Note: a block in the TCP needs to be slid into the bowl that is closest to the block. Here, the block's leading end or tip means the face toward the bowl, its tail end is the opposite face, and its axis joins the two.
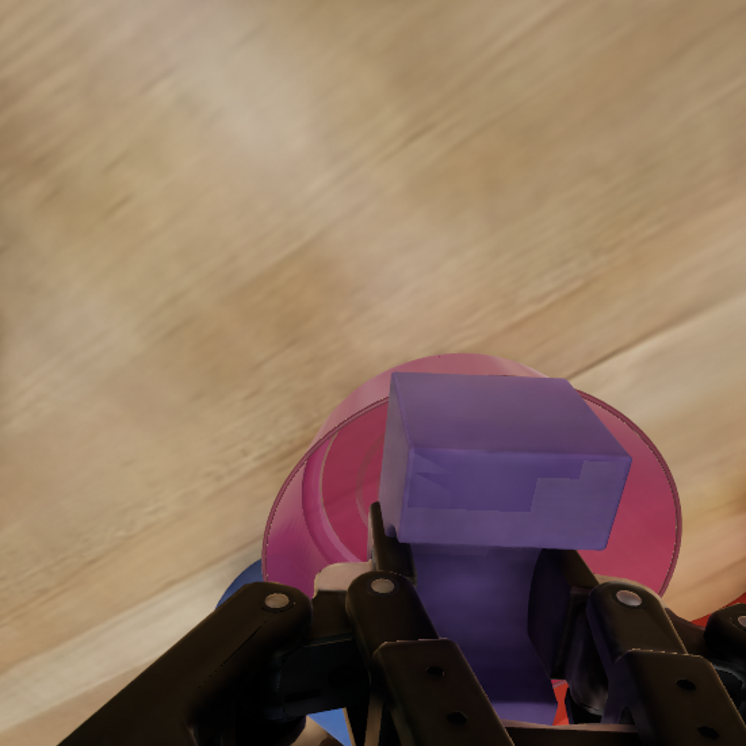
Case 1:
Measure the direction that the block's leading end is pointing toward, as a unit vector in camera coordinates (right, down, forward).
[0.01, -0.52, 0.86]
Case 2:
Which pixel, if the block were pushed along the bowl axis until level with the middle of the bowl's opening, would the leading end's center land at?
(441, 475)
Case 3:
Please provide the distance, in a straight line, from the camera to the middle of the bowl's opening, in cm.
21.1 cm
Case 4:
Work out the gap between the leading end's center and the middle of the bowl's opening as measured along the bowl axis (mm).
23.5 mm
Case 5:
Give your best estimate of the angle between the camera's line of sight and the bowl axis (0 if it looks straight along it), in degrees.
39°
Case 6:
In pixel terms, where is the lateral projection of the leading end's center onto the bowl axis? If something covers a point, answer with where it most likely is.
(480, 624)
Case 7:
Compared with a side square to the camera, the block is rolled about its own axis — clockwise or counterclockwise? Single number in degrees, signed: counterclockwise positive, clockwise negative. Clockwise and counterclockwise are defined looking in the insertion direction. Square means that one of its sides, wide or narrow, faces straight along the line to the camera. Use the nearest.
-22
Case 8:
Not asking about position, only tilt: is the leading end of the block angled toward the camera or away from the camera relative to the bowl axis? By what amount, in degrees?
Away, 3°
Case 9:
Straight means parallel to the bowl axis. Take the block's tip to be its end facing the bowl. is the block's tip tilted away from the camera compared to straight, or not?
yes
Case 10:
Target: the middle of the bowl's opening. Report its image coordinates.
(466, 569)
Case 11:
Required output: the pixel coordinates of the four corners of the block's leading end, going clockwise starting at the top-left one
(391, 369), (567, 377), (503, 648), (363, 643)
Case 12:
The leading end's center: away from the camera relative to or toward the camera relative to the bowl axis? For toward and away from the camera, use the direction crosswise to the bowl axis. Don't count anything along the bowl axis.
Toward
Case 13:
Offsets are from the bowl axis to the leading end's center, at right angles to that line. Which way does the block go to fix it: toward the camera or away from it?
Away from the camera, 33.2 mm.
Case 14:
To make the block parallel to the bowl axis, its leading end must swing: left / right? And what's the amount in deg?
Right, 1°
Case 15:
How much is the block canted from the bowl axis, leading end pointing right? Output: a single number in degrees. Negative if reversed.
-1
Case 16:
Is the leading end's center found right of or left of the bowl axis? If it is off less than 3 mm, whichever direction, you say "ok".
ok
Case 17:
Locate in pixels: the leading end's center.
(453, 525)
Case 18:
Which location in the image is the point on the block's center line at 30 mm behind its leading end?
(476, 602)
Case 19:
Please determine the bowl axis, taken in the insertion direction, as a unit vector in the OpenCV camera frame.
[0.02, -0.56, 0.83]
